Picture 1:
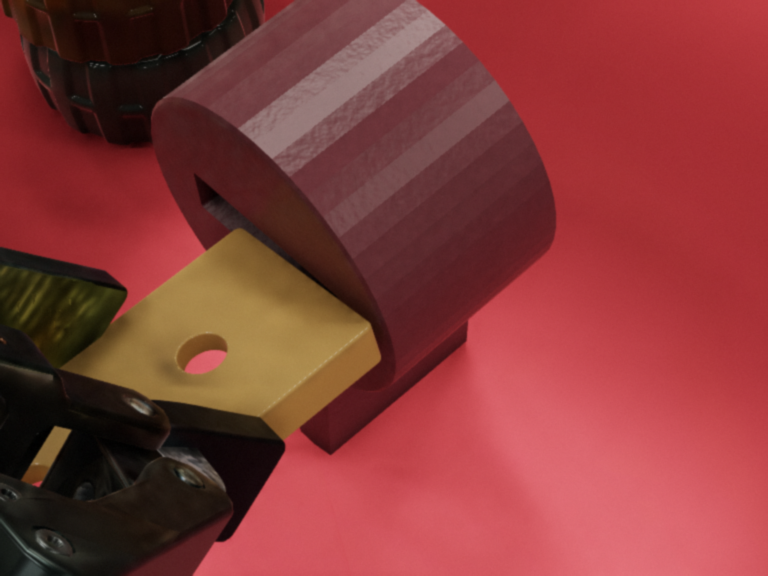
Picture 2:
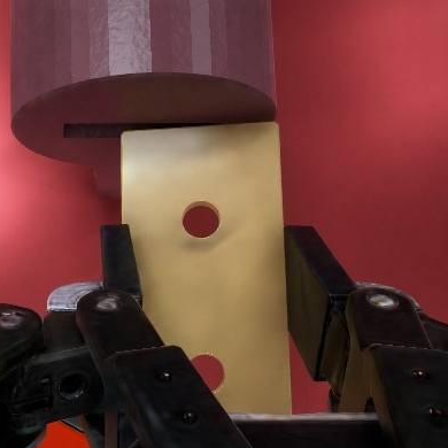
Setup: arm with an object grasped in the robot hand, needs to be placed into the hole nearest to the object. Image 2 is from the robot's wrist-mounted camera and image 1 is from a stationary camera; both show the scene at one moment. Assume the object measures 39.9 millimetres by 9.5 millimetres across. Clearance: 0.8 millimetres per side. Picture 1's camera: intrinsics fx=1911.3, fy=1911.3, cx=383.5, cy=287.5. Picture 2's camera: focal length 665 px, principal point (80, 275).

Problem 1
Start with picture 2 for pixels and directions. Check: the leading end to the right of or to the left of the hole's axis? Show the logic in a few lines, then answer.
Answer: Leading end at (198, 132), hole at (141, 130)
Gap along the axis ≈ 1.6 mm
Pushed straight in, it lands at (197, 126)
Its miss has a component of 56.3 px to the right
Scale that way ≈ 3.82 px/mm
Offset = 56.3 / 3.82 = 14.7 mm
Answer: Right
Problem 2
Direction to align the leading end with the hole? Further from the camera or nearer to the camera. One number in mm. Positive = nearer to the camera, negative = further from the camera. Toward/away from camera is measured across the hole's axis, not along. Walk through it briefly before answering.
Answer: Picture 2: leading end at (198, 132), hole at (141, 130)
Picture 1: leading end at (310, 290), hole at (267, 250)
Let g be the gap along the axis, d the offset away from picture 2's camera, and s the offset to the right in picture 2
s ≈ 14.7 mm
In picture 2 it looks 1.1 mm out along the axis: 0.94 g + 0.33 d - 0.01 s = 1.1
In picture 1 it looks 10.7 mm across the axis (down is positive): 0.67 d + 0.75 s = 10.7
Solving: g = 1.5 mm, d = -0.5 mm
Answer: -0.5
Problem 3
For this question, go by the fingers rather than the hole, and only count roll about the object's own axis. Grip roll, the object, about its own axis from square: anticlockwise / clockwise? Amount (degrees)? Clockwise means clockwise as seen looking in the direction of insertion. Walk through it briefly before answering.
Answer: Across its leading end, its midline runs from (122, 136) to (276, 127)
Square in the fingers, that would run from (122, 132) to (274, 131)
So it's rolled about 10° anticlockwise
Answer: Anticlockwise, 10°
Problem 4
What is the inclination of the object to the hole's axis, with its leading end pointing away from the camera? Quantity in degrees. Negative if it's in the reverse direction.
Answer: 0
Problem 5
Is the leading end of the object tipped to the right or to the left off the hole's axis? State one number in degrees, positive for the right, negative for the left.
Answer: 1
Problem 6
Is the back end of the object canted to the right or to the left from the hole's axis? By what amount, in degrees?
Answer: Left, 1°
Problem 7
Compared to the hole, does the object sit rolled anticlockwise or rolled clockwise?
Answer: Anticlockwise
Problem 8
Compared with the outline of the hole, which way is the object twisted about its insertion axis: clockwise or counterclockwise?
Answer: It's twisted counterclockwise.
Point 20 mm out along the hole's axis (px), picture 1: (187, 313)
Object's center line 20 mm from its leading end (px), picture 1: (227, 355)
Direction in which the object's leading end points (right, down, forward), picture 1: [0.74, -0.59, 0.33]
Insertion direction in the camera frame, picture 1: [0.73, -0.60, 0.34]
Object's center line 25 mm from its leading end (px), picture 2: (200, 225)
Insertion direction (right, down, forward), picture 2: [-0.02, -0.99, 0.13]
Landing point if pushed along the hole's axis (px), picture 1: (316, 285)
